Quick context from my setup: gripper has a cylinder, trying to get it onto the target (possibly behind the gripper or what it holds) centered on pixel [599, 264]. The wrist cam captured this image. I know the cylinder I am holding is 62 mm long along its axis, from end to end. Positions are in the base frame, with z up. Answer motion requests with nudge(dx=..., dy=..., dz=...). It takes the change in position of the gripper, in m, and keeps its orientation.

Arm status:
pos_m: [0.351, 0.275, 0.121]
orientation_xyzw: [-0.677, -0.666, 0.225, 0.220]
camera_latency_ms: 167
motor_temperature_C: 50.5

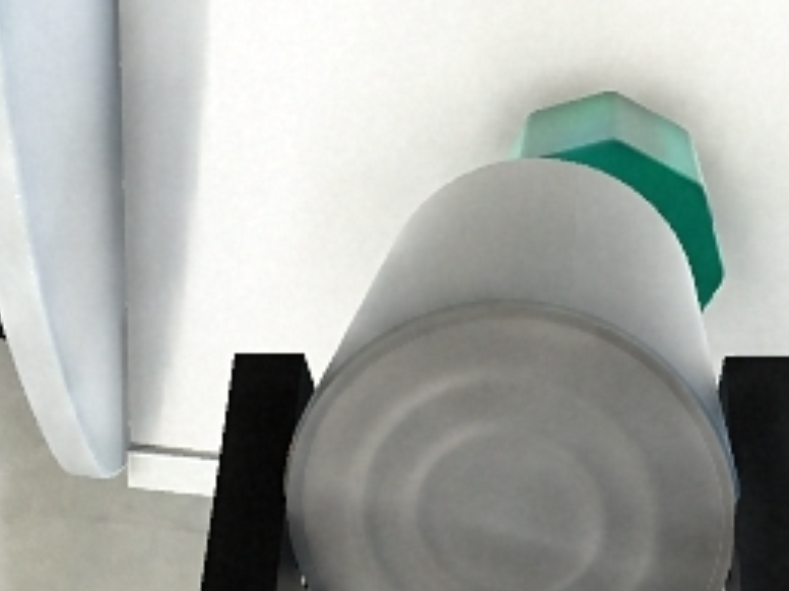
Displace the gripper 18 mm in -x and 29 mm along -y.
nudge(dx=-0.018, dy=-0.029, dz=0.000)
